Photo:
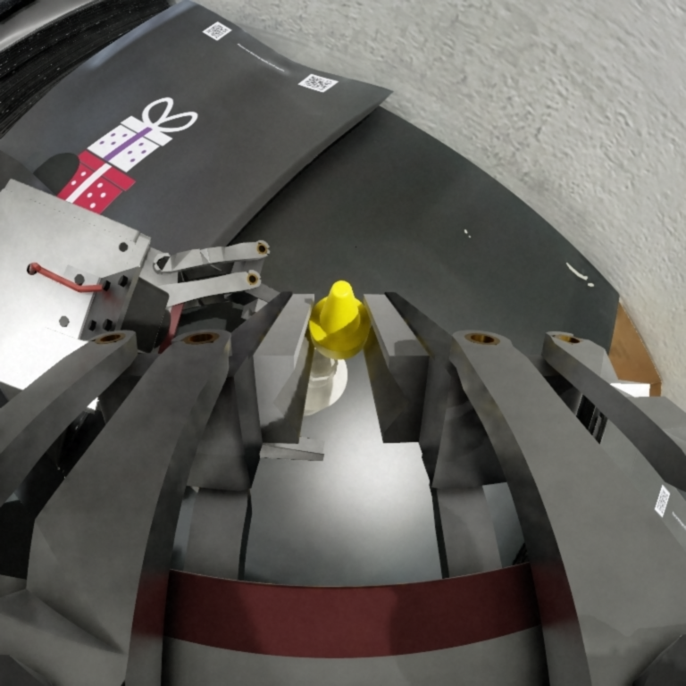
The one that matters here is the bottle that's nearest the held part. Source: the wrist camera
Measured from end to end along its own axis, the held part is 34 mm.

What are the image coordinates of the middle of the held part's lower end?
(339, 333)
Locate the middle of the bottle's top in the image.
(318, 358)
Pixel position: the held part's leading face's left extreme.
(310, 333)
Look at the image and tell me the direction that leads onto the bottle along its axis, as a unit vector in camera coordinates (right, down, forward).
[-0.17, 0.24, 0.96]
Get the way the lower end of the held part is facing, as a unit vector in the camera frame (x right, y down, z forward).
[-0.03, 0.32, 0.95]
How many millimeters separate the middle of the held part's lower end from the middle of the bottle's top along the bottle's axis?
Can't tell exactly from nearly end-on: roughly 2 to 16 mm. A look from the side would help.
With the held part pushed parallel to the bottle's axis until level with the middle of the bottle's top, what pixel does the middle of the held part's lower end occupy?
(333, 342)
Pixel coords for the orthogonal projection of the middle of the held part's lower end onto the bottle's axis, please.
(322, 350)
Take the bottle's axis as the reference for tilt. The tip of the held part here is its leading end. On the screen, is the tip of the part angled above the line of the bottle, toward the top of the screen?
No
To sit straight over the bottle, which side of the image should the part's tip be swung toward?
Left
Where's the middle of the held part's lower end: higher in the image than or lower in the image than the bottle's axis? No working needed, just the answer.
Higher
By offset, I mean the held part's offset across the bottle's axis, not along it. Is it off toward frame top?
Yes
